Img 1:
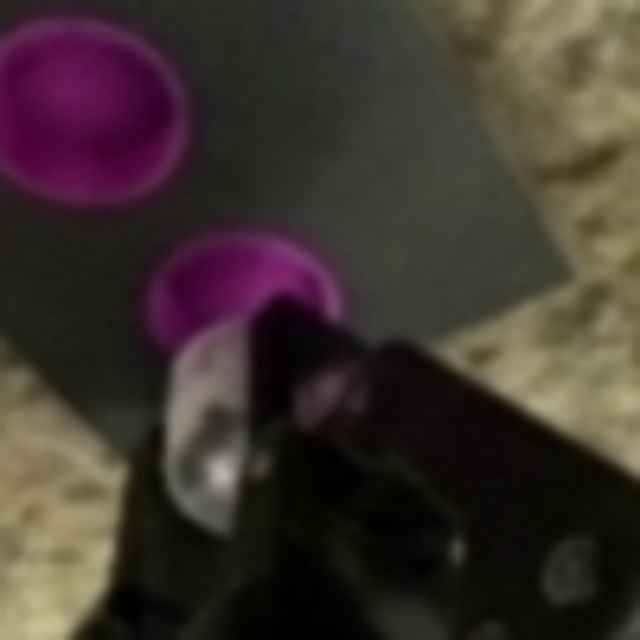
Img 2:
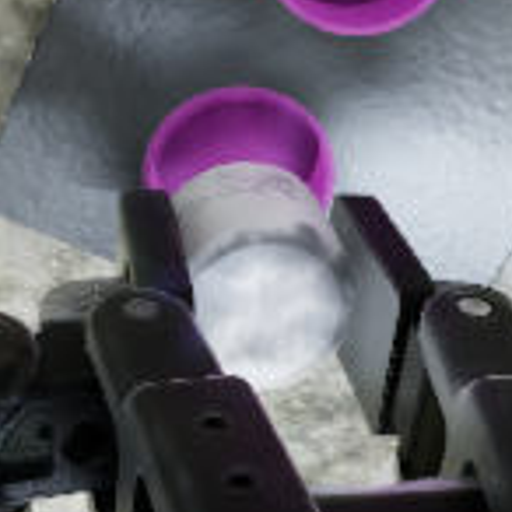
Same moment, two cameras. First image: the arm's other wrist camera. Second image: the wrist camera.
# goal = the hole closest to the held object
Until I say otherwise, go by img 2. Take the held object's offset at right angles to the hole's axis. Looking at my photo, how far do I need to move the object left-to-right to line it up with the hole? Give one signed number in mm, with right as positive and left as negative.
+1.0 mm
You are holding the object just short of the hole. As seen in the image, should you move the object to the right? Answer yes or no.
Yes
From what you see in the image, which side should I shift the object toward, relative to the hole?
The right
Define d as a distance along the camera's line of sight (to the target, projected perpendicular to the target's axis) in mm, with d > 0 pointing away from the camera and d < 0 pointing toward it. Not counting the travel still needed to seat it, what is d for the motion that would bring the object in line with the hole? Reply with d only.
-4.3
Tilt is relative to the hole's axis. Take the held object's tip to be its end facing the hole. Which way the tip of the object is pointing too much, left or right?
It points too much to the left.
